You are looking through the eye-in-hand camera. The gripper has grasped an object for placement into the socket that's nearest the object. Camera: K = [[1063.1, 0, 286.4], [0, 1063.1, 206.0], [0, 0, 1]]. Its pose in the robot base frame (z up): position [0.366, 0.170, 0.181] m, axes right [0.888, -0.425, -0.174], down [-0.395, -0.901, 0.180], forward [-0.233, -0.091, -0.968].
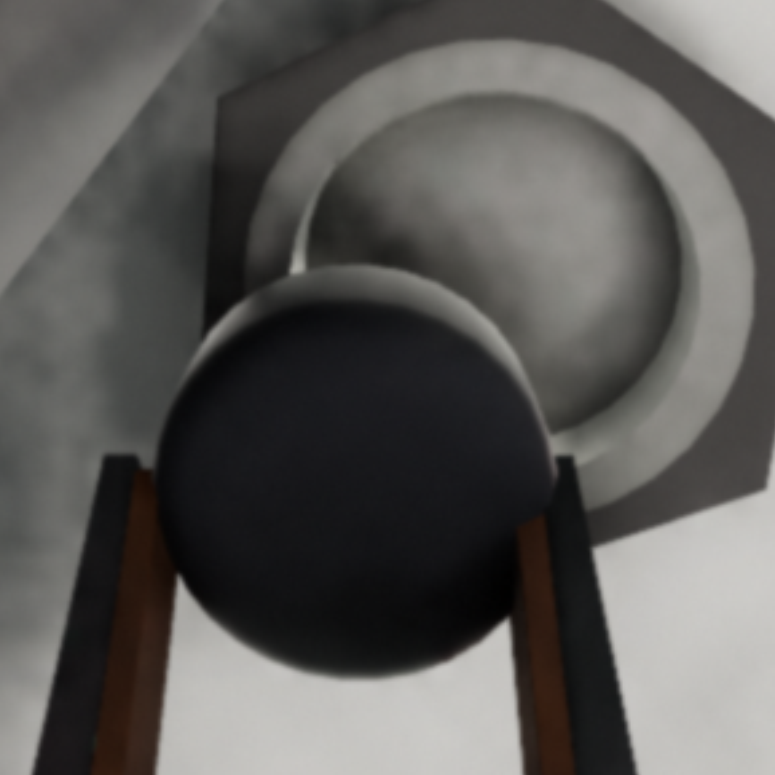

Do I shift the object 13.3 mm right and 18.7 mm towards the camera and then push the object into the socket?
No. Swing the object's back end 5° left, pivoting on its leading end. Then make that move, and slide it straight in.

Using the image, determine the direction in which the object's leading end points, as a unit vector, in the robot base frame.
[-0.07, 0.04, -1.00]

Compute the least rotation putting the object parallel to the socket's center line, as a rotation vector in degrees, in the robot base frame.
[-3, -4, 0]
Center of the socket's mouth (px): [488, 292]
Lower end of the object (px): [355, 435]
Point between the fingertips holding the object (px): [336, 495]
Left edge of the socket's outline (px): [291, 260]
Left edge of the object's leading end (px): [179, 408]
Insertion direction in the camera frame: [0.17, -0.18, 0.97]
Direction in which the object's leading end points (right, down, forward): [0.09, -0.19, 0.98]

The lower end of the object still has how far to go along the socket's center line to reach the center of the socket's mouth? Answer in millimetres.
Can't tell exactly from nearly end-on: about 3 to 18 mm. A side view would help.
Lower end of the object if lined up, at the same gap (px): [489, 308]
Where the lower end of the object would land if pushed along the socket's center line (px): [361, 413]
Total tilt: 5°
